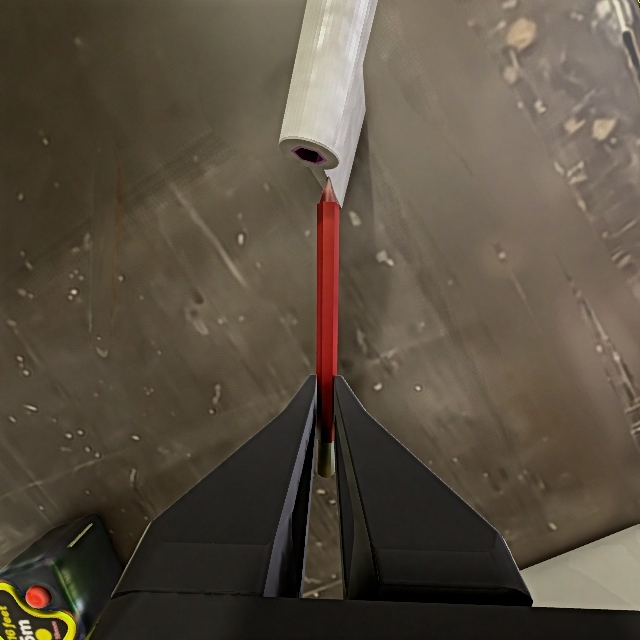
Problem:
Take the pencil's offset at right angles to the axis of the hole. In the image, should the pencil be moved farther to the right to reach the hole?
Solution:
No
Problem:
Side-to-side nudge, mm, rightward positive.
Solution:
-8.3 mm
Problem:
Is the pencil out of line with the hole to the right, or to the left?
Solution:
right
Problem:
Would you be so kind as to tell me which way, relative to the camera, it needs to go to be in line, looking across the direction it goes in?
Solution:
Toward the camera
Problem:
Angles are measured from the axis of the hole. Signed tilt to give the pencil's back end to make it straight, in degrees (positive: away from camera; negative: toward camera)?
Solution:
+3°
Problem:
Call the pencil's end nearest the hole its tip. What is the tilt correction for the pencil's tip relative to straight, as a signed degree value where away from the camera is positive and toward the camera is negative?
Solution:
-3°
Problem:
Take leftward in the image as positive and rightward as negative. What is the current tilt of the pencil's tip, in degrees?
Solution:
13°
